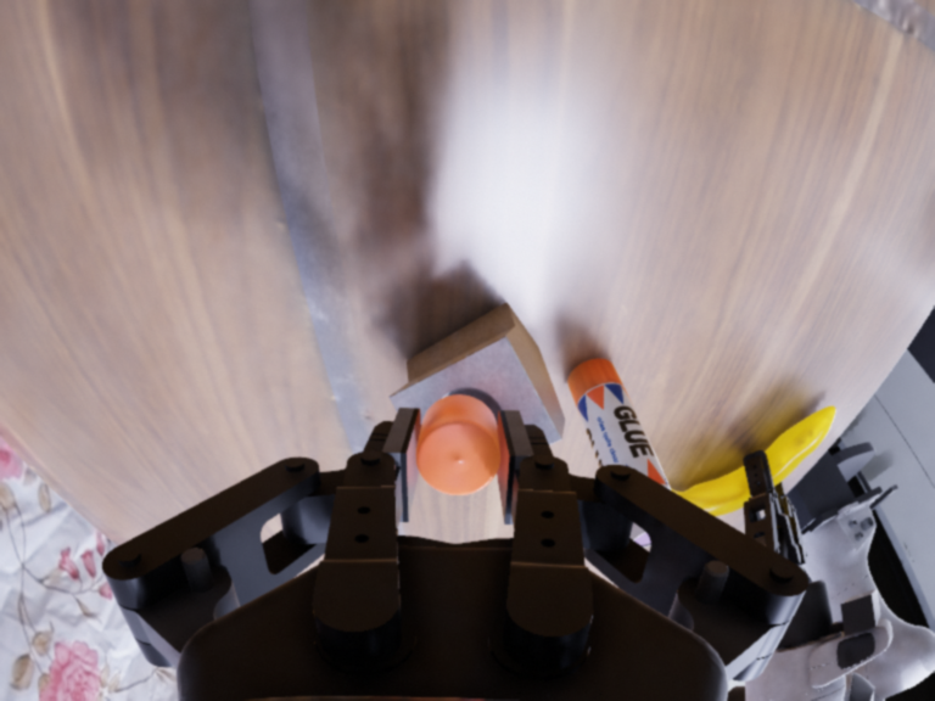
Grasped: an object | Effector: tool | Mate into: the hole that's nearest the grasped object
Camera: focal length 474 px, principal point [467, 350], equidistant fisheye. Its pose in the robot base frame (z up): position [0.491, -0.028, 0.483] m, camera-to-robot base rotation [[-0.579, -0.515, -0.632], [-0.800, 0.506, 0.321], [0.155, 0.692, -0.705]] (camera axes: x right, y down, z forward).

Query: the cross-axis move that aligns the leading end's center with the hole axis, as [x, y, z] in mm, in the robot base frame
[-1.3, 1.2, 1.1]
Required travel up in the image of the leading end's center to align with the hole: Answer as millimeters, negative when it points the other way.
-2
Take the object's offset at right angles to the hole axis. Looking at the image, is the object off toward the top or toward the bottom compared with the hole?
It's off toward the top of the image.
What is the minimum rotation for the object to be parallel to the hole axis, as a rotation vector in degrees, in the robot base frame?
[-9, 8, 8]
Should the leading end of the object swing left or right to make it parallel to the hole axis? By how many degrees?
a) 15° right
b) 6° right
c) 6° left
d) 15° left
a
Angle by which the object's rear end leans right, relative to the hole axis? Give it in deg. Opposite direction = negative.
15
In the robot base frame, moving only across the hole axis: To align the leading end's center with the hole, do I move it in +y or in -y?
+y
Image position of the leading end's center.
[459, 430]
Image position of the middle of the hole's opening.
[469, 422]
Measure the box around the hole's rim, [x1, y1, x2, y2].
[434, 387, 505, 455]
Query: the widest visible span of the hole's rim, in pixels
73 px
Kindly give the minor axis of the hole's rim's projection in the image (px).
65 px
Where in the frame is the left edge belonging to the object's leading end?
[421, 430]
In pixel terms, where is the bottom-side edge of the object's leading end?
[459, 465]
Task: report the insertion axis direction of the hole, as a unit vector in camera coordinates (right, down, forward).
[0.25, -0.20, 0.95]
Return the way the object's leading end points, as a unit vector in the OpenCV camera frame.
[0.00, -0.20, 0.98]
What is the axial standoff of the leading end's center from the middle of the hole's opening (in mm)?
15 mm
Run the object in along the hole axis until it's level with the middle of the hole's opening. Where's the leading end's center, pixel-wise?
[469, 417]
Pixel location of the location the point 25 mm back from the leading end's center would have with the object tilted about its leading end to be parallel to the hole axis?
[437, 459]
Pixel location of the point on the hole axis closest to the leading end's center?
[459, 436]
